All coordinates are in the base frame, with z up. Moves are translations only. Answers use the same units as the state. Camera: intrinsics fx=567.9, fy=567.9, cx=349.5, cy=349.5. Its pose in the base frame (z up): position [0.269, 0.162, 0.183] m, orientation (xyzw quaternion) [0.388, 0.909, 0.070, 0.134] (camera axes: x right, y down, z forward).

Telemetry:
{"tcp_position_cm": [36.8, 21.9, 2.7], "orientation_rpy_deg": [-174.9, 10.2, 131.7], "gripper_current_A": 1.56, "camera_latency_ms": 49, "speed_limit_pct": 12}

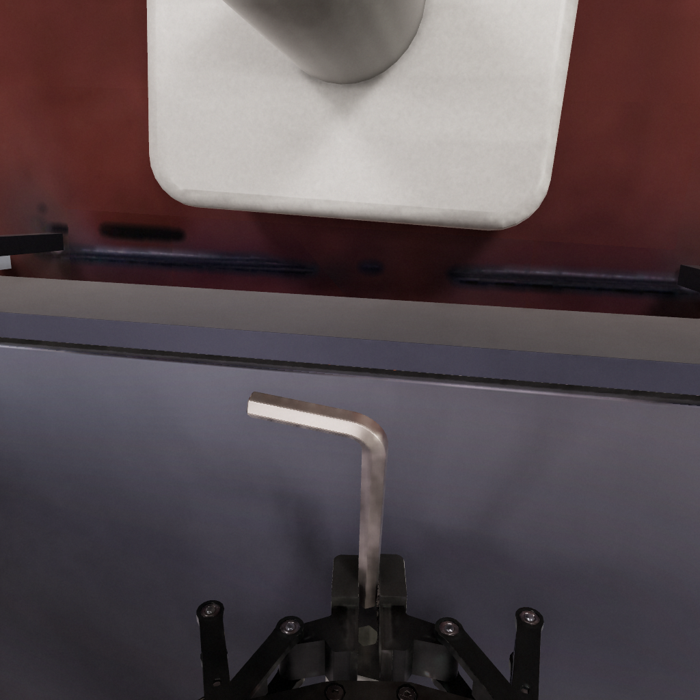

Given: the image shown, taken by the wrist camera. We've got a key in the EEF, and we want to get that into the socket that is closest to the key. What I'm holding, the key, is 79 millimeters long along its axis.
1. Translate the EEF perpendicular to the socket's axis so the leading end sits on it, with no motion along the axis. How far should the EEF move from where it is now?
[0.0, 0.1, 0.5]
